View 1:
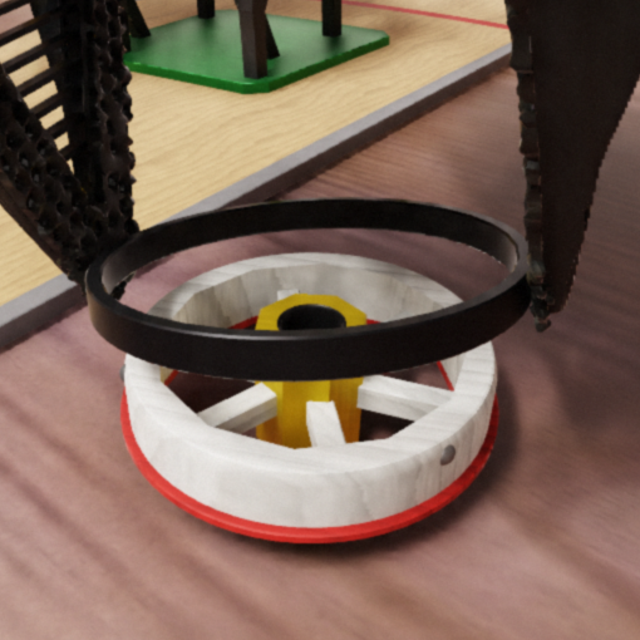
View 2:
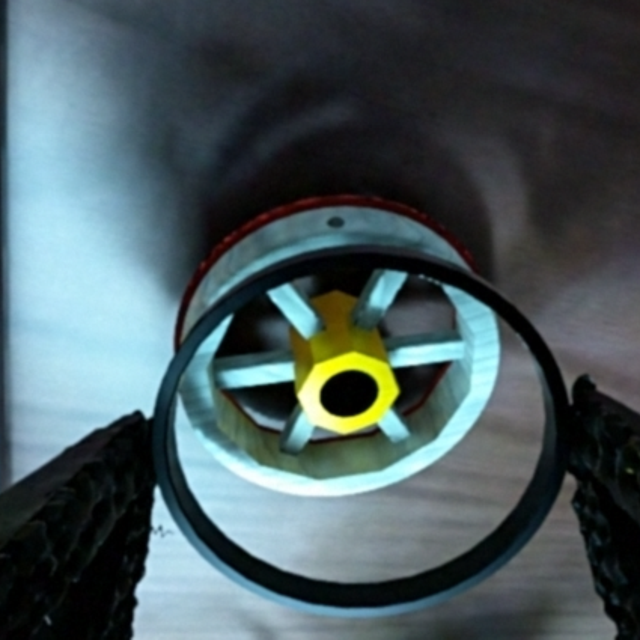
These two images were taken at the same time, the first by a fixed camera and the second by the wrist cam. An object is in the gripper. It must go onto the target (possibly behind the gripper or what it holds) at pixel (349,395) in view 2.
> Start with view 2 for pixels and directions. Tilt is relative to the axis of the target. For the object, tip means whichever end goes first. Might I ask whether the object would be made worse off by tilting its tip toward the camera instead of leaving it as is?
No
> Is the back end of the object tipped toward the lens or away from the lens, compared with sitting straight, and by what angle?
Toward the lens, 11.3°
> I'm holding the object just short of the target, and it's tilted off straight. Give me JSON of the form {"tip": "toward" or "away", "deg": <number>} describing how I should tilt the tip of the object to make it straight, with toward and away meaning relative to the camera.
{"tip": "toward", "deg": 11.3}
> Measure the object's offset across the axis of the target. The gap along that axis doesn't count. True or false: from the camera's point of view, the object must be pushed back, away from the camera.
False
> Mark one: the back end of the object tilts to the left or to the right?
left
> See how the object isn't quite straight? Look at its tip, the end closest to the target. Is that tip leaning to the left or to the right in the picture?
Right
